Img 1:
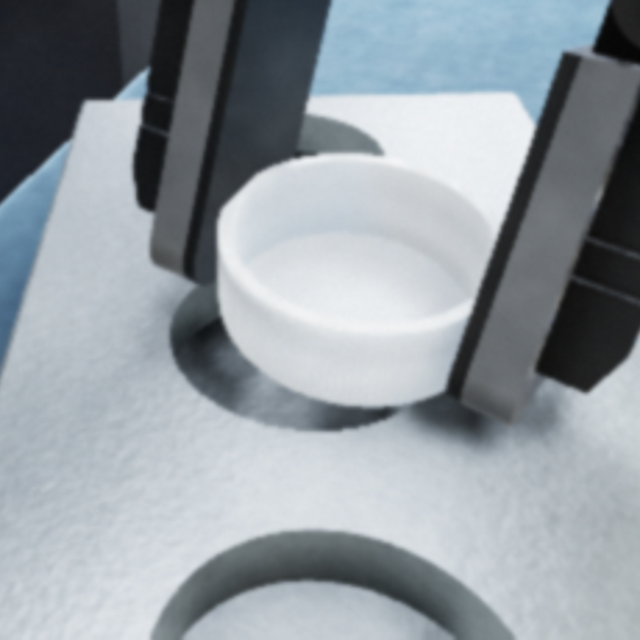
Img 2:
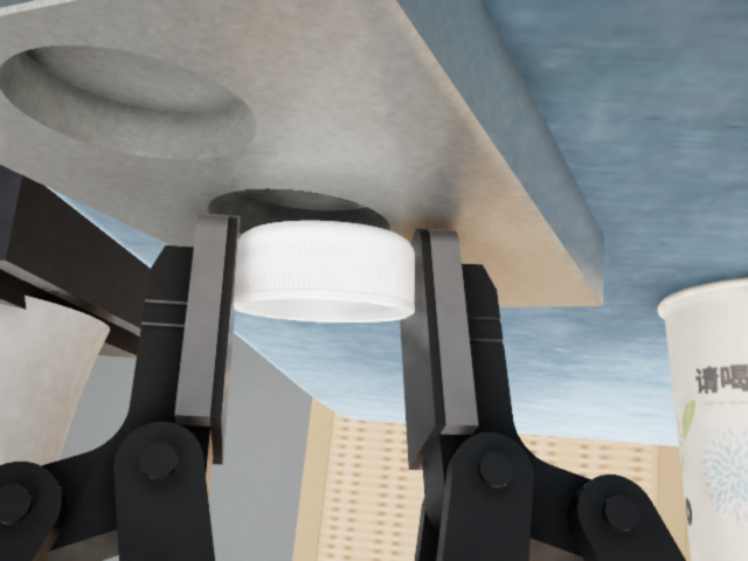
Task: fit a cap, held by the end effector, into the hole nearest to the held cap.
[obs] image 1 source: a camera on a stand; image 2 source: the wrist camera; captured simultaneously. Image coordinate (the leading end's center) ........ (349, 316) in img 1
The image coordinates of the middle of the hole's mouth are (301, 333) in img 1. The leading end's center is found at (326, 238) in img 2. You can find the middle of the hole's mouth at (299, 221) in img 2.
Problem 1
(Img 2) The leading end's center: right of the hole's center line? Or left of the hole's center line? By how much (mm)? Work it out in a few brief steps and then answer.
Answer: Leading end at (326, 238), hole at (299, 221)
Gap along the axis ≈ 3.3 mm
Pushed straight in, it lands at (328, 220)
Its miss has a component of 28.2 px right
Scale that way ≈ 5.56 px/mm
Offset = 28.2 / 5.56 = 5.1 mm
So: 5.1 mm right

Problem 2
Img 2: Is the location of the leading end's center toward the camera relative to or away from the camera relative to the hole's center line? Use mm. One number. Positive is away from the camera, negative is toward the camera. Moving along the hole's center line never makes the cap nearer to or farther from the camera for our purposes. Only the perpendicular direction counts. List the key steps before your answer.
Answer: Img 2: leading end at (326, 238), hole at (299, 221)
Img 1: leading end at (349, 316), hole at (301, 333)
Let g be the gap along the axis, d the offset away from img 2's camera, and s the offset to the right in img 2
s ≈ 5.1 mm
In img 2 it looks 2.4 mm out along the axis: 0.95 g + 0.3 d - 0.01 s = 2.4
In img 1 it looks 2.6 mm out along the axis: 0.77 g - 0.58 d - 0.26 s = 2.6
Solving: g = 3.3 mm, d = -2.4 mm
So: -2.4

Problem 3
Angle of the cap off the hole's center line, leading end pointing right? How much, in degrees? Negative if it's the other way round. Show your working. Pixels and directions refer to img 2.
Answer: Leading end at (326, 238)
10 mm back along its center line: (323, 293)
If it were straight, that would be at (320, 292)
The difference has a component of 3.5 px right
At about 5.69 px/mm, that's 3.5 / 5.69 = 0.6 mm
Its rear end leans asin(0.6 / 10) = 3° that way, so its leading end points left
So: -3

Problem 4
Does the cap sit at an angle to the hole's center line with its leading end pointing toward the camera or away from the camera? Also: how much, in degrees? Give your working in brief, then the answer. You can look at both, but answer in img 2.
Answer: Leading end at (326, 238)
10 mm back along its center line: (323, 293)
If it were straight, that would be at (320, 292)
The difference has a component of 0.9 px away from the camera
At about 1.25 px/mm, that's 0.9 / 1.25 = 0.7 mm
Its rear end leans asin(0.7 / 10) = 4° that way, so its leading end points toward the camera
So: 4° toward
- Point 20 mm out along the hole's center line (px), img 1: (308, 197)
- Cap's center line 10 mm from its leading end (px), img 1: (357, 253)
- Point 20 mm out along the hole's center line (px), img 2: (287, 329)
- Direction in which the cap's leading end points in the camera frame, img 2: [0.03, -0.99, 0.17]
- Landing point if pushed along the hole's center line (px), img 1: (347, 337)
